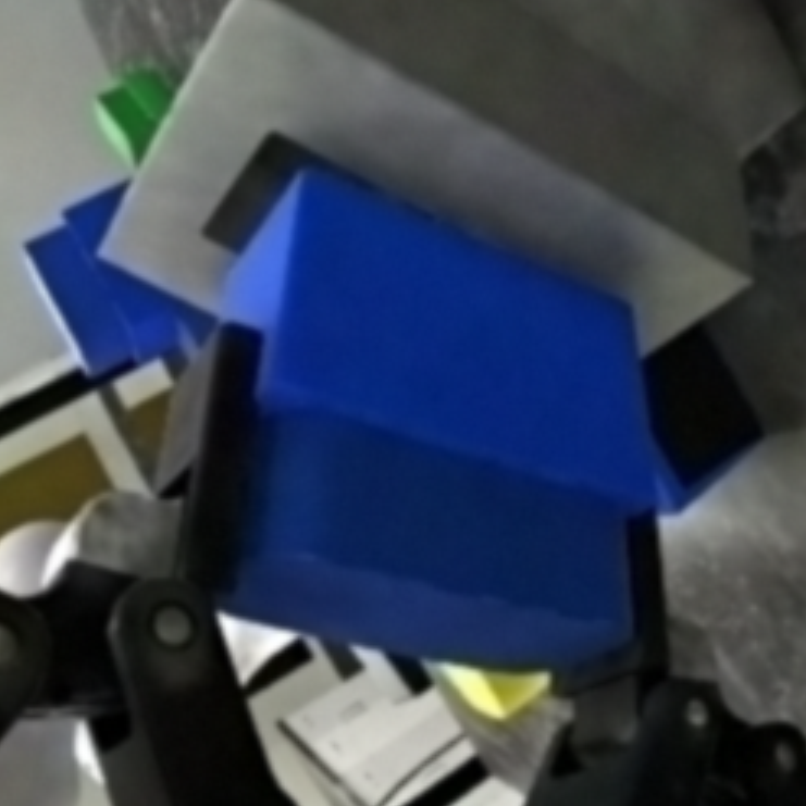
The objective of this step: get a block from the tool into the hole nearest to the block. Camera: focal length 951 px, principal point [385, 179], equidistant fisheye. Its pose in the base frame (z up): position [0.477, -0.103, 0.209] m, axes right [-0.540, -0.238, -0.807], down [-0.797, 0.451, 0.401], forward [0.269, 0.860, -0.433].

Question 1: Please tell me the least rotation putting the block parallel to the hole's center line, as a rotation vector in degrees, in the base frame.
[-3, 7, 0]
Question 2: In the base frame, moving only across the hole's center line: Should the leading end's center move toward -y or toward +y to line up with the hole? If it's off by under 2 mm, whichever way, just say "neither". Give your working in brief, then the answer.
Move to the right ≈ -7.5 mm, along [-0.70, -0.19, -0.69]
Move further from the camera ≈ 4.1 mm, along [-0.31, 0.95, 0.06]
y: -7.5 × -0.19 + 4.1 × 0.95 = 5.3 mm
Final answer: +y
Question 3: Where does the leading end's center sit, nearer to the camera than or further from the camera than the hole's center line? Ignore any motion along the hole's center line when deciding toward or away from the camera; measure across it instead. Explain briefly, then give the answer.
Leading end at [433, 292], hole at [393, 268]
Gap along the axis ≈ 6.8 mm
Pushed straight in, it lands at [438, 262]
Its miss has a component of 15.2 px nearer to the camera
Scale that way ≈ 3.66 px/mm
Offset = 15.2 / 3.66 = 4.2 mm
Final answer: nearer
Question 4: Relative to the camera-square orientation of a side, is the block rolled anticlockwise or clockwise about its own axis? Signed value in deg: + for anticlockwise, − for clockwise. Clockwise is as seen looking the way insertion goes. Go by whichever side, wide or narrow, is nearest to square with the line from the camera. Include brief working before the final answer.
Across its leading end, its midline runs from [262, 224] to [580, 349]
Square to the camera, that would run from [248, 287] to [618, 294]
So it's rolled about 31° clockwise
Final answer: -31
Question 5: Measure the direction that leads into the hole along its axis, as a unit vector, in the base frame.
[0.64, 0.25, -0.72]
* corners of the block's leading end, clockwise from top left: [304, 163], [635, 304], [530, 389], [225, 277]
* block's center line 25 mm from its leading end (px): [430, 419]
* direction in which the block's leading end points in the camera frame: [0.05, -0.70, 0.71]
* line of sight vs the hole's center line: 51°
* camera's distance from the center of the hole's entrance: 16.8 cm
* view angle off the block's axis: 51°
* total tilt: 7°
